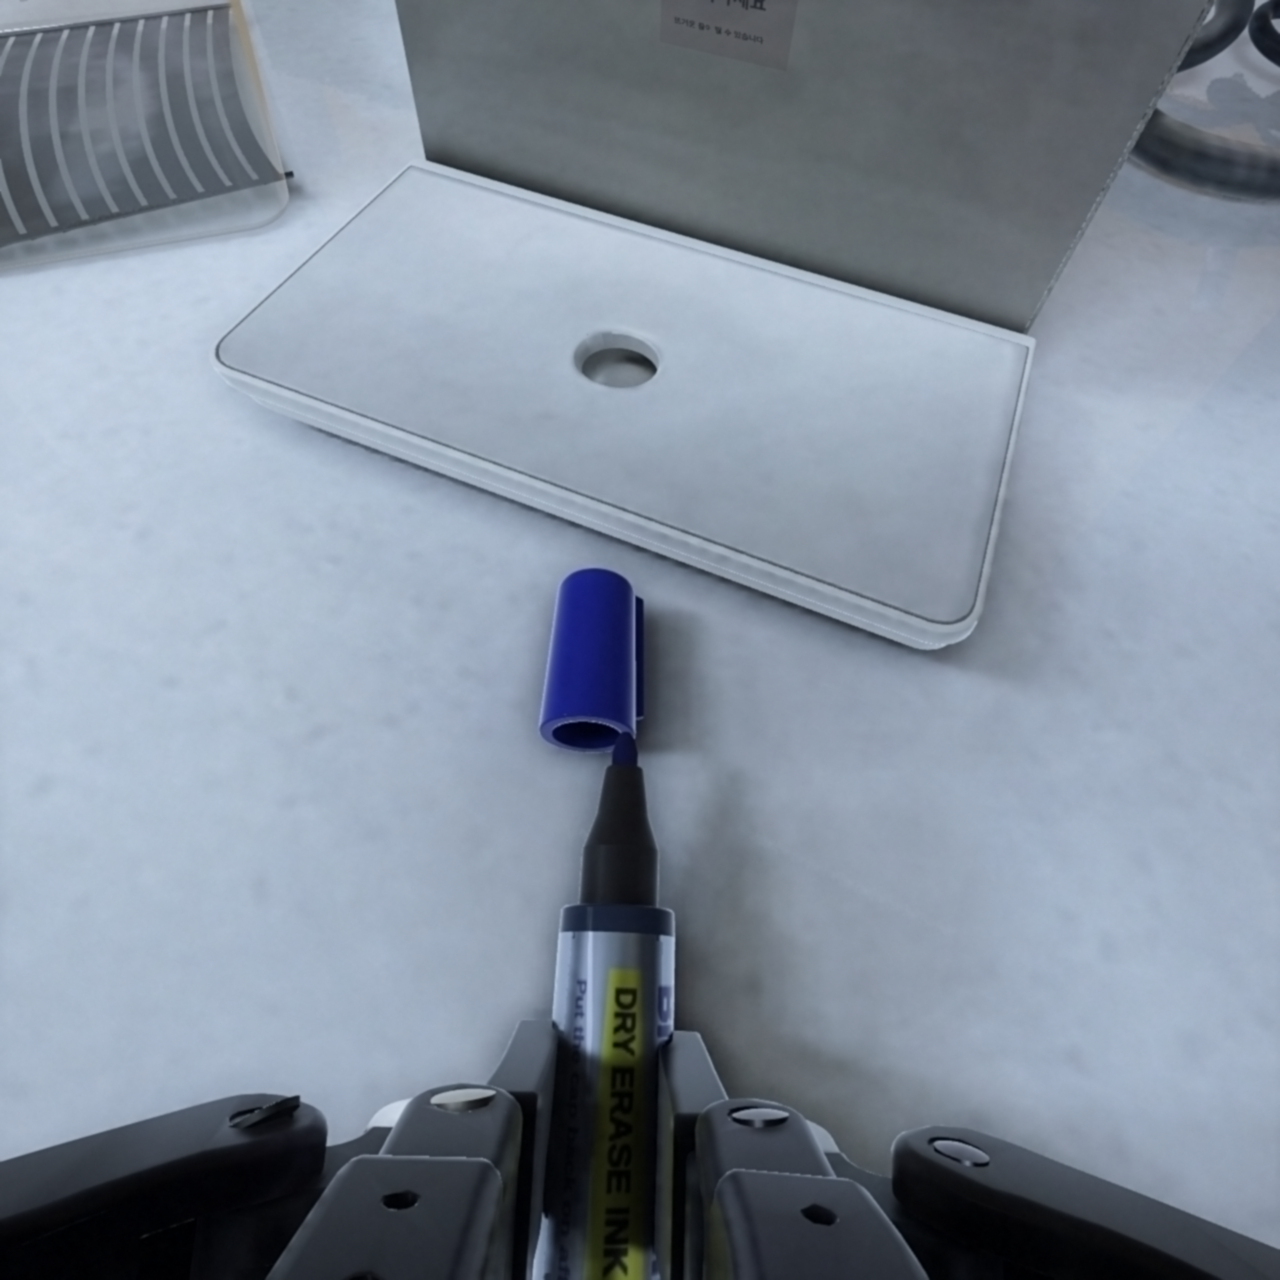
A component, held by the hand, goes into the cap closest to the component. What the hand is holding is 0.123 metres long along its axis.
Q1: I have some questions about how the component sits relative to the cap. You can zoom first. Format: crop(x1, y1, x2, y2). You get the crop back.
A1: crop(400, 640, 690, 930)
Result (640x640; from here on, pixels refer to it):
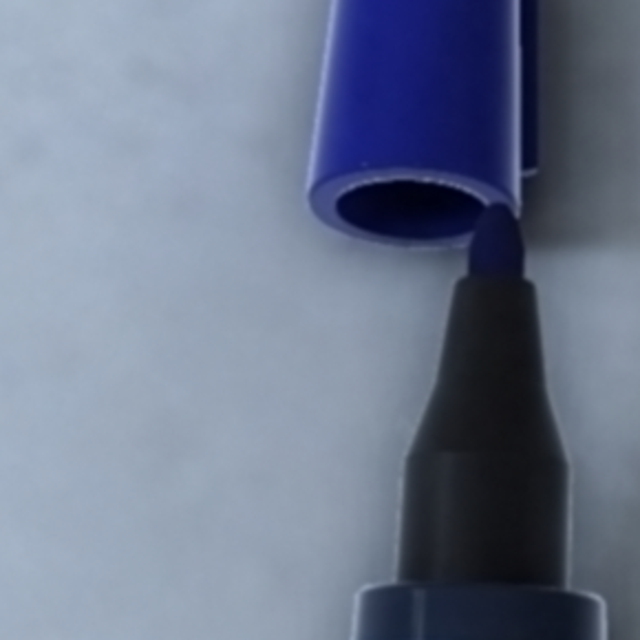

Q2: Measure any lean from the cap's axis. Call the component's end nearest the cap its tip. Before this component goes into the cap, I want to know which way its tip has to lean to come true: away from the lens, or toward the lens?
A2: Away from the lens

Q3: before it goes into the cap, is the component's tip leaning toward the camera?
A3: yes

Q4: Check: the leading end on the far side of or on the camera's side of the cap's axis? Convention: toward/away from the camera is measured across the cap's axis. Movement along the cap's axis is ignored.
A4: Camera's side
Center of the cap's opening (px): x=412, y=210
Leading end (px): x=498, y=201
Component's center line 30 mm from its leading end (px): x=481, y=590
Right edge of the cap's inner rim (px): x=490, y=214
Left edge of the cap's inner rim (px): x=334, y=206
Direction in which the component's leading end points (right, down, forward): [0.04, -0.91, 0.42]
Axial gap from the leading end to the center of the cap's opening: 2.8 mm
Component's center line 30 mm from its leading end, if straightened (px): x=484, y=584
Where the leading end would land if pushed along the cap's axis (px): x=500, y=170
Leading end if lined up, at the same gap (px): x=410, y=240
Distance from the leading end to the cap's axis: 11.8 mm
